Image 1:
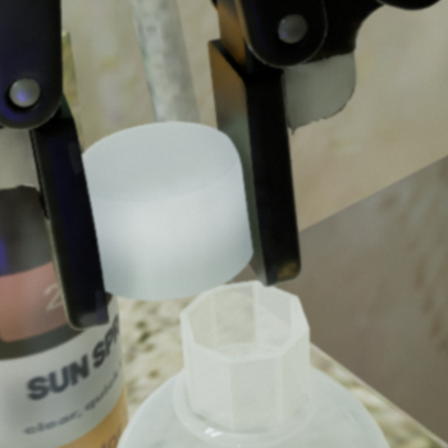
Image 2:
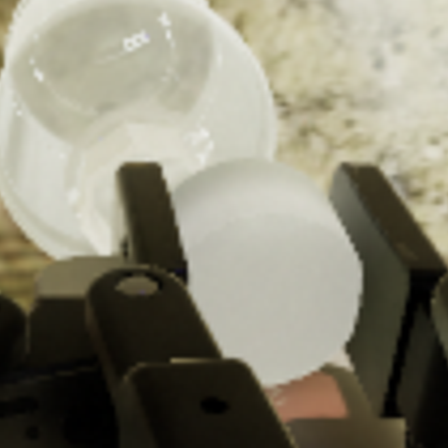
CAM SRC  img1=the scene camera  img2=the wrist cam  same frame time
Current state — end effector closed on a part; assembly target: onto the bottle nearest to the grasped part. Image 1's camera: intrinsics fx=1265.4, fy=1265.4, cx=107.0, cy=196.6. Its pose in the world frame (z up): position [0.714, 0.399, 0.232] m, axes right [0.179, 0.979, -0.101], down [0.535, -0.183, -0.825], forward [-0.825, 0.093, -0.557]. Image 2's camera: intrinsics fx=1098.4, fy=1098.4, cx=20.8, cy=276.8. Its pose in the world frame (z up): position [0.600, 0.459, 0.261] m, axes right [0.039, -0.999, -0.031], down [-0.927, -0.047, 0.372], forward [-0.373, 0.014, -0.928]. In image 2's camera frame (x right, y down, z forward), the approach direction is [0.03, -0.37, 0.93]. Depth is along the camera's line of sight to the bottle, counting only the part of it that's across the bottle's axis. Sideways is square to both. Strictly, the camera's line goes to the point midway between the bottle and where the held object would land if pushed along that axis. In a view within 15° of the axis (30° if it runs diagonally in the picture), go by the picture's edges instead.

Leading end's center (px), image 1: x=169, y=254
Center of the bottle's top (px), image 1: x=242, y=320
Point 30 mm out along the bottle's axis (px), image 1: x=235, y=182
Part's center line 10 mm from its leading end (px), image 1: x=161, y=203
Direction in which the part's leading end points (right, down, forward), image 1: [0.15, 0.88, 0.46]
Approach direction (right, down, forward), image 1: [0.10, 0.82, 0.56]
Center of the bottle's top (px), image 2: x=148, y=211
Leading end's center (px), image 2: x=241, y=245
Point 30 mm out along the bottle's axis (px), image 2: x=164, y=277
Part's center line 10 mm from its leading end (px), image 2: x=252, y=276
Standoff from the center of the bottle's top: 19 mm
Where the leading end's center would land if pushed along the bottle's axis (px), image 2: x=223, y=206
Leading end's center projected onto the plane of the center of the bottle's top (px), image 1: x=177, y=338
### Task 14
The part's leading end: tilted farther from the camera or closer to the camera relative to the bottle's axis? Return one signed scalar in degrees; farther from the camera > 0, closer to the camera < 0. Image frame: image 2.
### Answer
-7
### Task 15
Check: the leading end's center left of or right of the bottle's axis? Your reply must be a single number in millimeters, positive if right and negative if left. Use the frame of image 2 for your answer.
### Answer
12
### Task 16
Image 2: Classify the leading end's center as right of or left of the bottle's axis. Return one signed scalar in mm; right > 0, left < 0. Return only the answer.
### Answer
12
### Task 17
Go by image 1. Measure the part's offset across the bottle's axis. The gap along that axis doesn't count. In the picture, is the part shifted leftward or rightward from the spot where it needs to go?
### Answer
It's shifted leftward.
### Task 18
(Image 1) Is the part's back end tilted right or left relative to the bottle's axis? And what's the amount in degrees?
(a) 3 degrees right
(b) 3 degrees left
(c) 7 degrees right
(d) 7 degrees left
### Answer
b
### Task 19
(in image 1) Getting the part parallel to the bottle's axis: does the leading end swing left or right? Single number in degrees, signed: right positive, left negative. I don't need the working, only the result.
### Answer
-3
